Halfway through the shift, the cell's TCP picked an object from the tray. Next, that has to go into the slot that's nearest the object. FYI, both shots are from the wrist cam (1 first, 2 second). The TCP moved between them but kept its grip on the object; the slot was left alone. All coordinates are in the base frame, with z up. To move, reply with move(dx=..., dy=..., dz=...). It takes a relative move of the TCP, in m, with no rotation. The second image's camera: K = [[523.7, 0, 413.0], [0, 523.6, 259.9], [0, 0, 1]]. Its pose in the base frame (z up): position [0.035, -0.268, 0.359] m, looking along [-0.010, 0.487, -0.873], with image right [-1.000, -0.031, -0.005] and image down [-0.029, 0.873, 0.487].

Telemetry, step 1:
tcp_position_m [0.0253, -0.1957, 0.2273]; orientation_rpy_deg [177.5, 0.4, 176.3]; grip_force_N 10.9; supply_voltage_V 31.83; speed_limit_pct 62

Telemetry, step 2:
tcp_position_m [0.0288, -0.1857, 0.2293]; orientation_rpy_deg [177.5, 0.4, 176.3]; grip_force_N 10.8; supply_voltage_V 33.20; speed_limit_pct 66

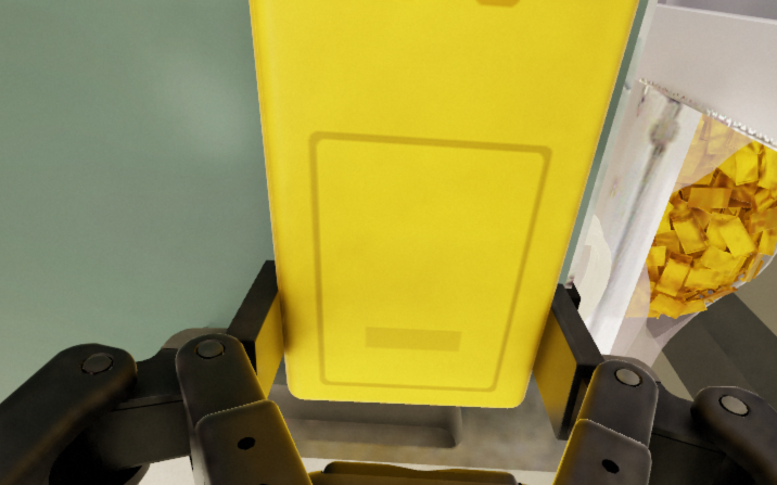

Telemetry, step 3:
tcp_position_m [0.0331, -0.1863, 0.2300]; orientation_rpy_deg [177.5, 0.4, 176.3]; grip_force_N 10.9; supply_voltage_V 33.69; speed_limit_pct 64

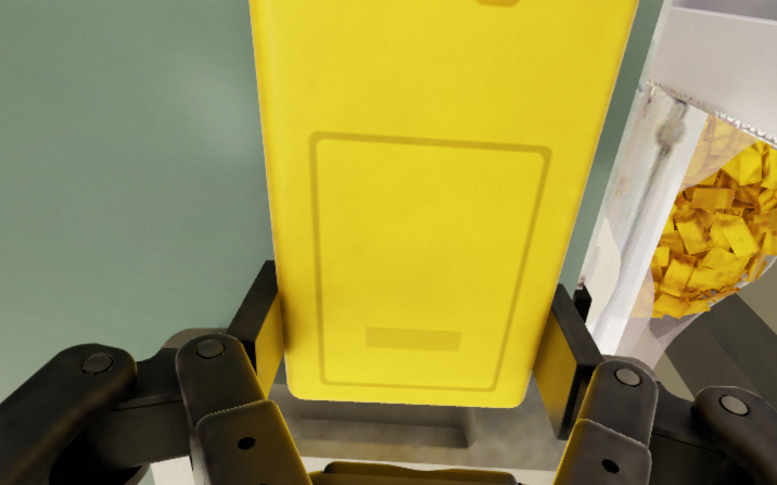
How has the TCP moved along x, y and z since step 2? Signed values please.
[0.0043, -0.0006, 0.0007]
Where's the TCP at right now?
[0.0331, -0.1863, 0.2300]
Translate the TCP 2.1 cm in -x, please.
move(dx=-0.0210, dy=0.0000, dz=0.0000)
